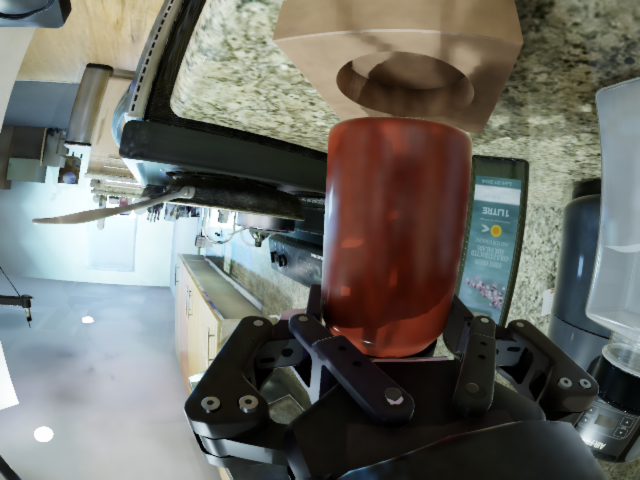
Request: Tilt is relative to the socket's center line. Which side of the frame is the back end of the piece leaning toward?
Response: Right
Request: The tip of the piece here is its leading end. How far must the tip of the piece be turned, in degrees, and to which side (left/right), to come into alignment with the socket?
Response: 3 degrees, right
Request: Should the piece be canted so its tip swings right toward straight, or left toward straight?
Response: Right
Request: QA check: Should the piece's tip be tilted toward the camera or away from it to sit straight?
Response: The tip should be tilted 11° away from the camera.
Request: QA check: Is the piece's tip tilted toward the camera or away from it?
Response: The tip is tilted 11° toward the camera.
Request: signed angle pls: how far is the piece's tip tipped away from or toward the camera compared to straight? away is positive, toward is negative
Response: -11°
